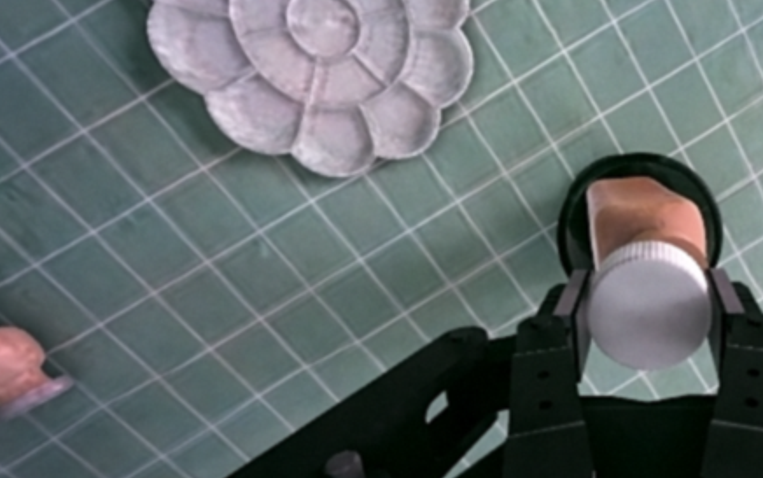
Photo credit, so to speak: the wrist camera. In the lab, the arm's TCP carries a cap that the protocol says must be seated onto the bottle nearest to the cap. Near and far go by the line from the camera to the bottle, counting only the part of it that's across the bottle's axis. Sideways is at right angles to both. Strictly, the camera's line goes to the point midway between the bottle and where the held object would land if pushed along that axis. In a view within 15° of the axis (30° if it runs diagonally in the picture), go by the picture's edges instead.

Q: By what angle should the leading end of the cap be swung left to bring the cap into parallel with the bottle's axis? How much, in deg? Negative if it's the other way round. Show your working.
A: Leading end at (648, 296)
10 mm back along its center line: (648, 309)
If it were straight, that would be at (653, 306)
The difference has a component of 5.4 px left
At about 3.05 px/mm, that's 5.4 / 3.05 = 1.8 mm
Its rear end leans asin(1.8 / 10) = 10° that way, so its leading end points right
So: 10

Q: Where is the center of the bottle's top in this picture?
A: (667, 280)

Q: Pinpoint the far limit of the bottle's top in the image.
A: (686, 316)

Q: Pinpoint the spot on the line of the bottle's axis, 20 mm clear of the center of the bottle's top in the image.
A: (678, 298)

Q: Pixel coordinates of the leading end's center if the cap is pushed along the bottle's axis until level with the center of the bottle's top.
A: (642, 282)

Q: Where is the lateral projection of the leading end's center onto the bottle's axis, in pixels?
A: (675, 293)
